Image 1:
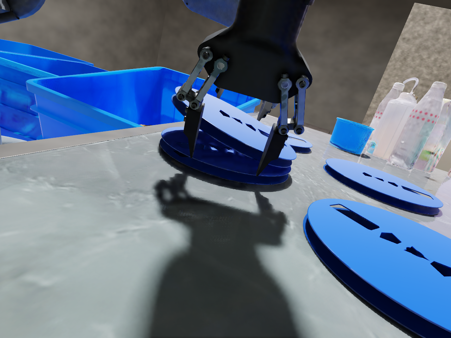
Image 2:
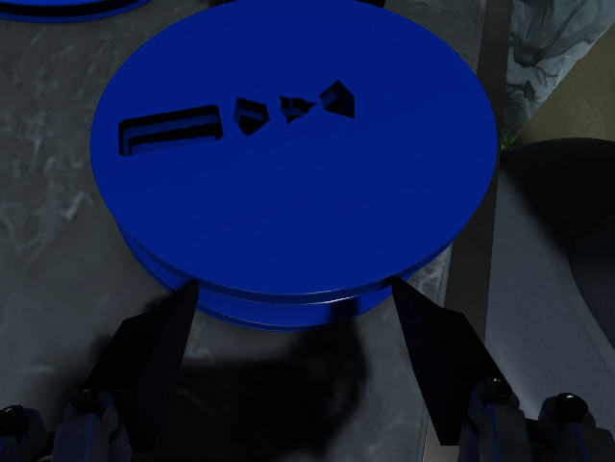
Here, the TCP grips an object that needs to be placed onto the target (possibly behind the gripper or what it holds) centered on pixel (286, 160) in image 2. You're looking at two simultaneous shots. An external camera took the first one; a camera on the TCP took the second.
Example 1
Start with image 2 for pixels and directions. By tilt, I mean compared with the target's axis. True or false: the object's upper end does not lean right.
true

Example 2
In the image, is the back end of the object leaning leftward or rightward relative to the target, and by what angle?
Leftward, 14°

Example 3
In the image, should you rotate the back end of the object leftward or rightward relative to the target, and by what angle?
Rightward, 14°
